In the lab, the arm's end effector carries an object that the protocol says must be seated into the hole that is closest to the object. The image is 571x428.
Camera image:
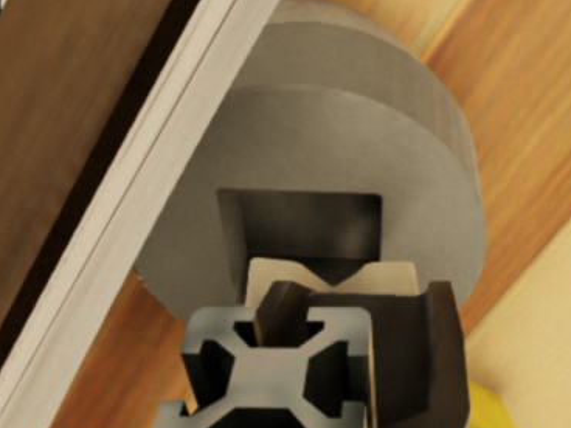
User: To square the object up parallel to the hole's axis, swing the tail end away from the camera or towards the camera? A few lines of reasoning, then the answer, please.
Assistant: Leading end at (331,317)
10 mm back along its center line: (332,363)
If it were straight, that would be at (326,366)
The difference has a component of 2.9 px towards the camera
At about 4.16 px/mm, that's 2.9 / 4.16 = 0.7 mm
Its tail end leans asin(0.7 / 10) = 4° that way, so its leading end points away from the camera
Answer: Away

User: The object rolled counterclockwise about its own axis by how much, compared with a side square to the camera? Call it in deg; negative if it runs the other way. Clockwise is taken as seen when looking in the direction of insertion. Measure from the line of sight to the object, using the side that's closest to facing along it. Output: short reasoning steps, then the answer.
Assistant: Across its leading end, its midline runs from (253,316) to (407,318)
Square to the camera, that would run from (253,320) to (407,315)
So it's rolled about 4° clockwise
Answer: -4

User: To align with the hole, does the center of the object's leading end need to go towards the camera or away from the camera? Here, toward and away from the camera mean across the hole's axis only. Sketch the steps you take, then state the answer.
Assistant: Leading end at (331,317), hole at (303,253)
Gap along the axis ≈ 18.2 mm
Pushed straight in, it lands at (337,243)
Its miss has a component of 14.0 px towards the camera
Scale that way ≈ 4.11 px/mm
Offset = 14.0 / 4.11 = 3.4 mm
Answer: Away

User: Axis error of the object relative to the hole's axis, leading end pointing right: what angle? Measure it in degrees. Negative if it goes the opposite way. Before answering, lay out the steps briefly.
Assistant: Leading end at (331,317)
10 mm back along its center line: (332,363)
If it were straight, that would be at (326,366)
The difference has a component of 5.3 px right
At about 6.66 px/mm, that's 5.3 / 6.66 = 0.8 mm
Its tail end leans asin(0.8 / 10) = 5° that way, so its leading end points left
Answer: -5

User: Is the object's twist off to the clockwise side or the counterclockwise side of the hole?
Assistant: clockwise

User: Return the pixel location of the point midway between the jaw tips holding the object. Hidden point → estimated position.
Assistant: (367,380)

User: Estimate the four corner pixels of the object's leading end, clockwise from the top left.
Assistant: (250,256), (416,260), (398,369), (255,367)

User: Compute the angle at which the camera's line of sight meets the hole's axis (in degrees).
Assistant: 42°

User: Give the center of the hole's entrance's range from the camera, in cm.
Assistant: 12.3 cm

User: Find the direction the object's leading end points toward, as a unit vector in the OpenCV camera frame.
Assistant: [-0.06, -0.67, 0.74]
